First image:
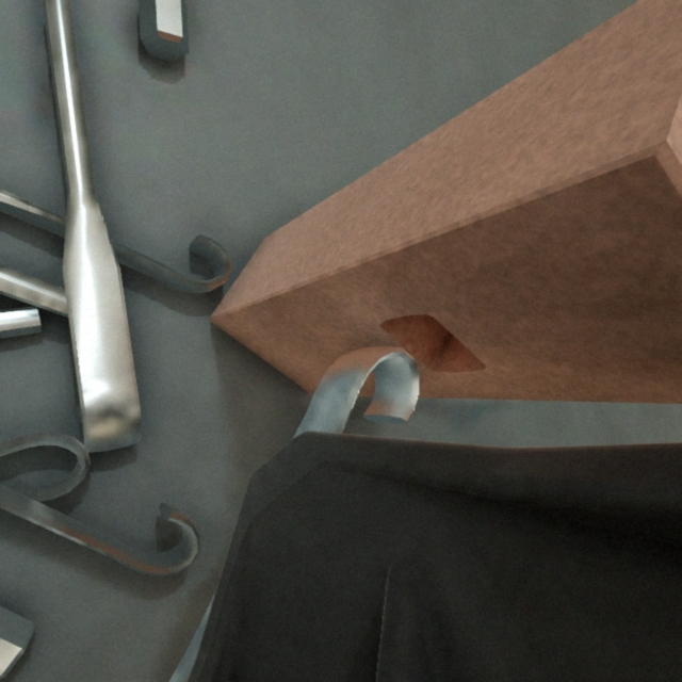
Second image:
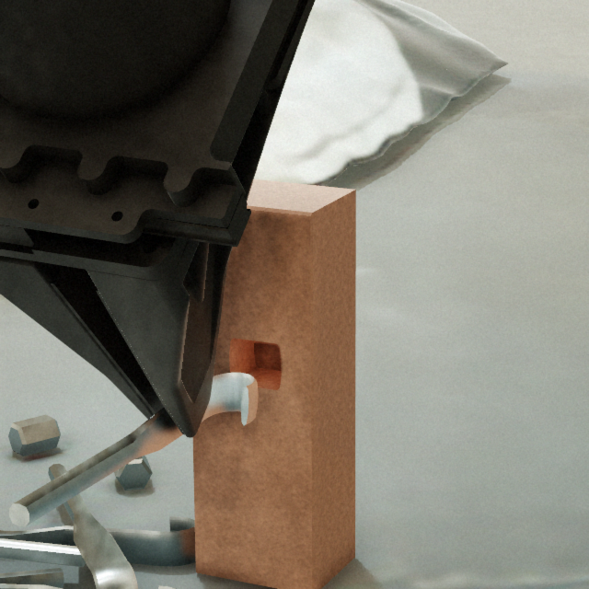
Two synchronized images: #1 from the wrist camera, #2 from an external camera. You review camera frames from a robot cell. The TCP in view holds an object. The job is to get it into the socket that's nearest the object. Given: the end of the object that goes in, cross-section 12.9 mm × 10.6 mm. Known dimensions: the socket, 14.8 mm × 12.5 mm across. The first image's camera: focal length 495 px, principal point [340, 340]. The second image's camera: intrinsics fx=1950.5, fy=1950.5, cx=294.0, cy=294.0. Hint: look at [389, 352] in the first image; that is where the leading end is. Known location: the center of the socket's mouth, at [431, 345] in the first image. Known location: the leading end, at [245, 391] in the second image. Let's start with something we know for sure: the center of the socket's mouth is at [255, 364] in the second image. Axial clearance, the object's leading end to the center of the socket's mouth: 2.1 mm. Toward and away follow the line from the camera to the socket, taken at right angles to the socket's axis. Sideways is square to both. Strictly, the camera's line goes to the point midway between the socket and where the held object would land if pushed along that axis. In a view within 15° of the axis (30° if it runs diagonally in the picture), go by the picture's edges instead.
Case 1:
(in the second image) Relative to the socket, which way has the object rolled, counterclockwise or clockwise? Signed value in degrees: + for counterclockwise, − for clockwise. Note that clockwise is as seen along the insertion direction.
-3
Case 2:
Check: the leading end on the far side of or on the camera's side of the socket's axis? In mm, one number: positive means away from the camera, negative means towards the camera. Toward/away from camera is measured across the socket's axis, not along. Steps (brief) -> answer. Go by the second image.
The second image: leading end at [245, 391], socket at [255, 364]
The first image: leading end at [389, 352], socket at [431, 345]
Let g be the gap along the axis, d the offset away from the second image's camera, and s the offset downward in the second image
s ≈ 4.6 mm
In the second image it looks 6.0 mm out along the axis: 0.53 g + 0.85 d - 0.01 s = 6.0
In the first image it looks 3.9 mm out along the axis: 0.9 g + 0.01 d + 0.43 s = 3.9
Solving: g = 2.1 mm, d = 5.8 mm
=> +5.8
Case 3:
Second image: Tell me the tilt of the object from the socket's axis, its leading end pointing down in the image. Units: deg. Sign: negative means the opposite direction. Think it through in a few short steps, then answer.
Leading end at [245, 391]
50 mm back along its center line: [150, 450]
If it were straight, that would be at [150, 456]
The difference has a component of 4.5 px up in the image
At about 4.26 px/mm, that's 4.5 / 4.26 = 1.1 mm
Its tail end leans asin(1.1 / 50) = 1° that way, so its leading end points down in the image
=> +1
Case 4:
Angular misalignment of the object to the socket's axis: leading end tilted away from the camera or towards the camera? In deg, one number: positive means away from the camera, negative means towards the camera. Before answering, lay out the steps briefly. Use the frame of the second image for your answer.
If it were straight, the object would be seen about 33° from end-on
It's seen about 32° from end-on
Its tail end leans 33 - 32 = 1° towards the camera, so its leading end points away from the camera
=> +1
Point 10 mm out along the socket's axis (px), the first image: [405, 400]
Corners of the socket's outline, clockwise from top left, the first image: [375, 321], [428, 311], [491, 370], [434, 372]
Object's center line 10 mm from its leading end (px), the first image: [364, 405]
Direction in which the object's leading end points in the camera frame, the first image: [0.44, -0.81, 0.39]
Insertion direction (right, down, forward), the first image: [0.45, -0.81, 0.37]
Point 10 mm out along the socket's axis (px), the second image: [237, 375]
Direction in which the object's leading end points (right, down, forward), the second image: [0.43, -0.23, 0.87]
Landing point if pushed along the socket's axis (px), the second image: [249, 389]
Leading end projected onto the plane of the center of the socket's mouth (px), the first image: [394, 342]
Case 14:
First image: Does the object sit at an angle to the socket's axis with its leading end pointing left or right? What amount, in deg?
Left, 1 degree
